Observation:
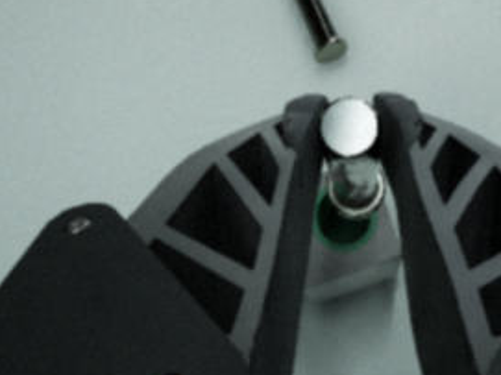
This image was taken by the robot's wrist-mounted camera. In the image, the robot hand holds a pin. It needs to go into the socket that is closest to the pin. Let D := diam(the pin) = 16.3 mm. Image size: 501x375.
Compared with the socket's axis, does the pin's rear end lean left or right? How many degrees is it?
left, 1°
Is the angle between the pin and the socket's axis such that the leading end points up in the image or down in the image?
up
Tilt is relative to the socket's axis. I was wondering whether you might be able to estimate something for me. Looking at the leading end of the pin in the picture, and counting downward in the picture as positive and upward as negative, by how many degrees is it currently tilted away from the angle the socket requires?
-5°
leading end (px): (355, 187)
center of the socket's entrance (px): (343, 215)
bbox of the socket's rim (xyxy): [316, 187, 371, 244]
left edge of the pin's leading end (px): (326, 187)
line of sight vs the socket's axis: 13°
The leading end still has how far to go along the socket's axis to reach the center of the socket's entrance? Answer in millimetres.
Unclear from nearly end-on: probably 14 to 34 mm. A side view would help.
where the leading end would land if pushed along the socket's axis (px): (357, 215)
